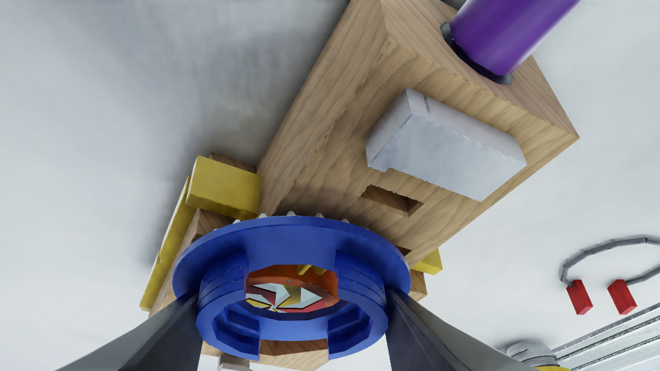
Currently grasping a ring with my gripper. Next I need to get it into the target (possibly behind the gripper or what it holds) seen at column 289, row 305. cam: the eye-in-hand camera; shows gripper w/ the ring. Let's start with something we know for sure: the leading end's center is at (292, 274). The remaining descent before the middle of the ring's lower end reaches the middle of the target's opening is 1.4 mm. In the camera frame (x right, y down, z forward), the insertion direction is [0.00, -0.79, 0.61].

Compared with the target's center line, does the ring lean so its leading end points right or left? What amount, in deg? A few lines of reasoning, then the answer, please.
Leading end at (292, 274)
20 mm back along its center line: (292, 327)
If it were straight, that would be at (291, 327)
The difference has a component of 0.9 px right
At about 3.07 px/mm, that's 0.9 / 3.07 = 0.3 mm
Its back end leans asin(0.3 / 20) = 1° that way, so its leading end points left
So: left, 1 deg

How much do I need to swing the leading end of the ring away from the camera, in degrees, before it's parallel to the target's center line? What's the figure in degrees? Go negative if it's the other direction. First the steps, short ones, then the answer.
Leading end at (292, 274)
20 mm back along its center line: (292, 327)
If it were straight, that would be at (291, 327)
The difference has a component of 0.1 px away from the camera
At about 1.28 px/mm, that's 0.1 / 1.28 = 0.1 mm
Its back end leans asin(0.1 / 20) = 0° that way
So: 0

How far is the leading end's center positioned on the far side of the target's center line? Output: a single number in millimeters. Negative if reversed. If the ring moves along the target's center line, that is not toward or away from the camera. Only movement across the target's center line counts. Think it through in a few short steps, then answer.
Leading end at (292, 274), target at (289, 305)
Gap along the axis ≈ 1.4 mm
Pushed straight in, it lands at (292, 271)
Its miss has a component of 34.5 px toward the camera
Scale that way ≈ 1.28 px/mm
Offset = 34.5 / 1.28 = 27.0 mm
So: -27.0

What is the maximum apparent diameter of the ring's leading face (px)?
208 px

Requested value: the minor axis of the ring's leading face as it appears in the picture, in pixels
109 px

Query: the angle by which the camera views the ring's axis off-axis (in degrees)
59 deg

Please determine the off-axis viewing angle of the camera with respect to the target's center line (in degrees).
63 deg
